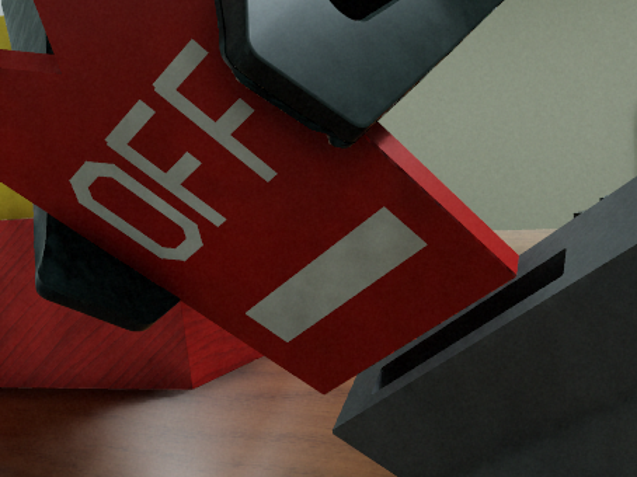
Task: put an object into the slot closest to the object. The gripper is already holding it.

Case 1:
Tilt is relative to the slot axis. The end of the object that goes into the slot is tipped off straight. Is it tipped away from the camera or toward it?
away
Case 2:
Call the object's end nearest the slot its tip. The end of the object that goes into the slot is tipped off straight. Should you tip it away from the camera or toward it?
toward
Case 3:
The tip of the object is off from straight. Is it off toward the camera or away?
away
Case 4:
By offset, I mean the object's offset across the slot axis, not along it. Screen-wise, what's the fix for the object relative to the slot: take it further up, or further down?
Take it further up on the screen.
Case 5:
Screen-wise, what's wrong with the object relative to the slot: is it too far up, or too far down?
It's too far down on the screen.
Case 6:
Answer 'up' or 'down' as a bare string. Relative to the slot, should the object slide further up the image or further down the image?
up
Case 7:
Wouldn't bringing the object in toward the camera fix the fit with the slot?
No
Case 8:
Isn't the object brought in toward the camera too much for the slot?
Yes
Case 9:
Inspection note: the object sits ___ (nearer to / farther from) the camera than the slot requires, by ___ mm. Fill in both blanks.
Nearer to, 1.6 mm
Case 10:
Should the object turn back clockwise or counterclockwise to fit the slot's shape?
clockwise
